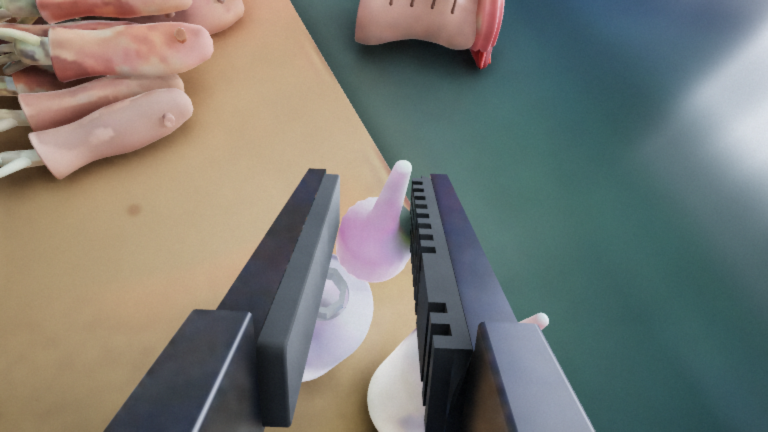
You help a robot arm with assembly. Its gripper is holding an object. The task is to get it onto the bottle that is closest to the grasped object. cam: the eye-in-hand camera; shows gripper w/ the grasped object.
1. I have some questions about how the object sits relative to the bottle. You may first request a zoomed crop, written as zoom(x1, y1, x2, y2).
zoom(230, 130, 460, 360)
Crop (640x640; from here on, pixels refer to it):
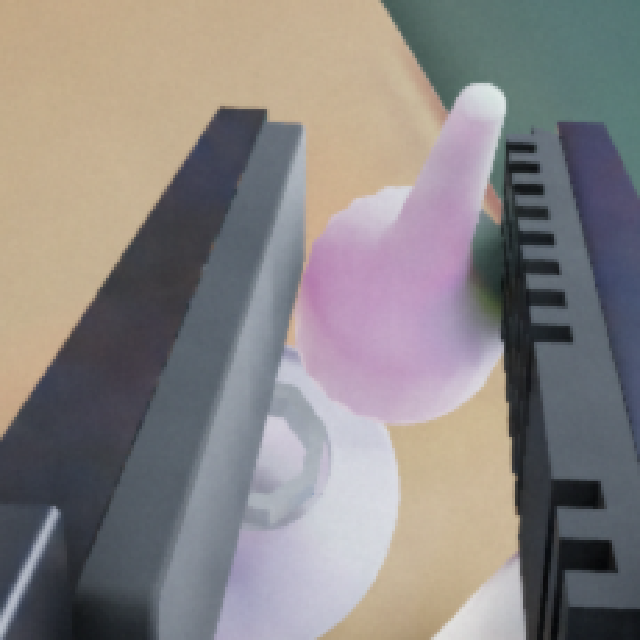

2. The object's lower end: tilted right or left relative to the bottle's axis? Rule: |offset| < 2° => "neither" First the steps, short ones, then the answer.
Lower end at [394, 330]
30 mm back along its center line: [460, 140]
If it were straight, that would be at [454, 146]
The difference has a component of 4.5 px right
At about 16.64 px/mm, that's 4.5 / 16.64 = 0.3 mm
Its tail end leans asin(0.3 / 30) = 1° that way, so its lower end points left
So: neither

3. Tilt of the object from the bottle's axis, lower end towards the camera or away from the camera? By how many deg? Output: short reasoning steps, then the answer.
If it were straight, the object would be seen about 23° from end-on
It's seen about 24° from end-on
Its tail end leans 24 - 23 = 1° away from the camera, so its lower end points towards the camera
So: 1° towards

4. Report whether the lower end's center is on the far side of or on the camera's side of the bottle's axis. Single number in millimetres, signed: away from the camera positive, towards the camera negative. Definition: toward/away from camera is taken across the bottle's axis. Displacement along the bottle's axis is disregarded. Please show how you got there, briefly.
Lower end at [394, 330], bottle at [256, 441]
Gap along the axis ≈ 17.7 mm
Pushed straight on, it lands at [371, 399]
Its miss has a component of 63.8 px away from the camera
Scale that way ≈ 10.5 px/mm
Offset = 63.8 / 10.5 = 6.1 mm
So: 6.1
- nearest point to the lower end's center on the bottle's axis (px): [262, 375]
